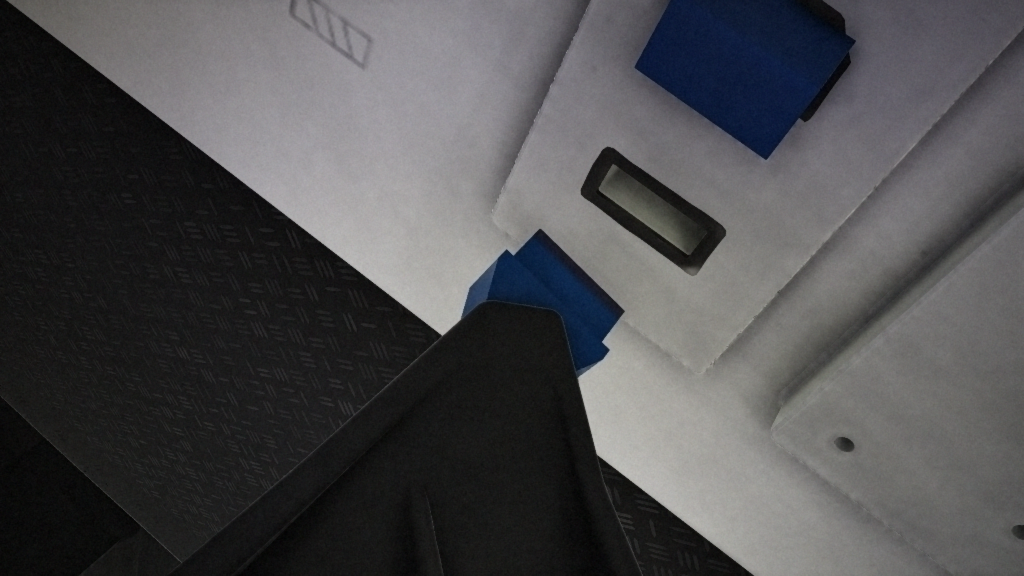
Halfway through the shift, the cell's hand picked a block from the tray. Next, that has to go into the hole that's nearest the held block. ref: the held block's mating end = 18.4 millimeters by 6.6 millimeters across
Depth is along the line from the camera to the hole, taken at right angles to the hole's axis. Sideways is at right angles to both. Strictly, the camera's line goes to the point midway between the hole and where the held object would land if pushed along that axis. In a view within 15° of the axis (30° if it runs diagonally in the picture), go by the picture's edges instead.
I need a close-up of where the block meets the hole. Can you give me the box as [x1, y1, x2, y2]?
[440, 30, 730, 320]
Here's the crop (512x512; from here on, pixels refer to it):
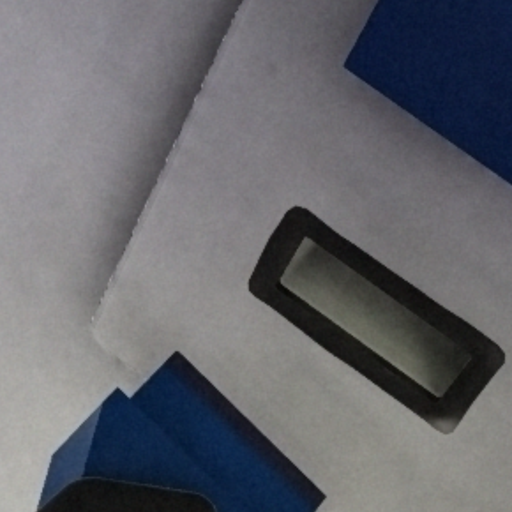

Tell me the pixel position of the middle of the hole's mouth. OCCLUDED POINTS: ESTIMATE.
[370, 320]

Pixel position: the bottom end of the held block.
[232, 440]

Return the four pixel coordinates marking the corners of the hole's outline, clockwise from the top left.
[304, 233], [474, 355], [436, 405], [272, 286]

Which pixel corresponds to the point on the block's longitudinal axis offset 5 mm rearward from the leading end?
[205, 471]

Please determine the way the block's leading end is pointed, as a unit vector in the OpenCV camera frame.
[0.51, -0.55, 0.67]

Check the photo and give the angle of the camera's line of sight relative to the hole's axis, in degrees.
40 deg

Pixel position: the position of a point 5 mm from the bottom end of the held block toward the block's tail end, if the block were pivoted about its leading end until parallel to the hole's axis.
[205, 471]

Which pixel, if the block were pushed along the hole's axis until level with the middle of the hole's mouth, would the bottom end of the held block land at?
[328, 330]

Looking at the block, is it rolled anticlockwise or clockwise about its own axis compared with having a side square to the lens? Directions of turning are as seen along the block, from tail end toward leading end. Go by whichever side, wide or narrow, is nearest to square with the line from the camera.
clockwise

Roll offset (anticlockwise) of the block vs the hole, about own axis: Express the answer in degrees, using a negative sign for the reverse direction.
-12

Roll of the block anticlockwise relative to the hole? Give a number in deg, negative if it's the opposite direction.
-12

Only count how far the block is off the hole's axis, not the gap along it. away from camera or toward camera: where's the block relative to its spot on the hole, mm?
away from camera, 4.4 mm

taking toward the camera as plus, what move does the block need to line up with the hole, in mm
+4.4 mm

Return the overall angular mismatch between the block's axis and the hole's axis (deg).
1 deg
